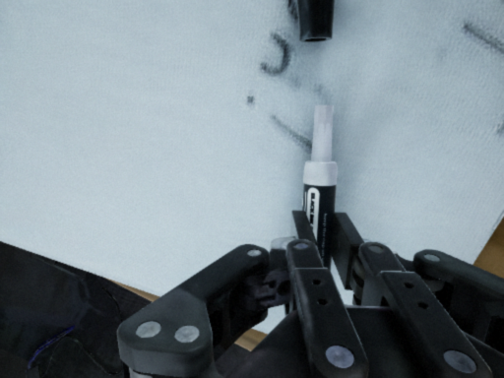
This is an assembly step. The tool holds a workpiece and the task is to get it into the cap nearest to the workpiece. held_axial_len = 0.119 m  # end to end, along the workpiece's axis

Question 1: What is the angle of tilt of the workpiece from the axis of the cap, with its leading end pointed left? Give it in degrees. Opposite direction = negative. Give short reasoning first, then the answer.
Leading end at [324, 105]
50 mm back along its center line: [318, 205]
If it were straight, that would be at [322, 202]
The difference has a component of 3.7 px left
At about 1.95 px/mm, that's 3.7 / 1.95 = 1.9 mm
Its rear end leans asin(1.9 / 50) = 2° that way, so its leading end points right
So: -2
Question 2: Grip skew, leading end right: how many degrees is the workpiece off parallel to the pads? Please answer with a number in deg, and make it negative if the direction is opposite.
0
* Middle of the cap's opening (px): [315, 39]
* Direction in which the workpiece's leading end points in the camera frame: [0.02, -0.98, -0.18]
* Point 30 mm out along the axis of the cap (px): [314, 105]
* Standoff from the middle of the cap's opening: 30.3 mm
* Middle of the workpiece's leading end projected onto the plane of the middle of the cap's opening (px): [325, 38]
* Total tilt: 7°
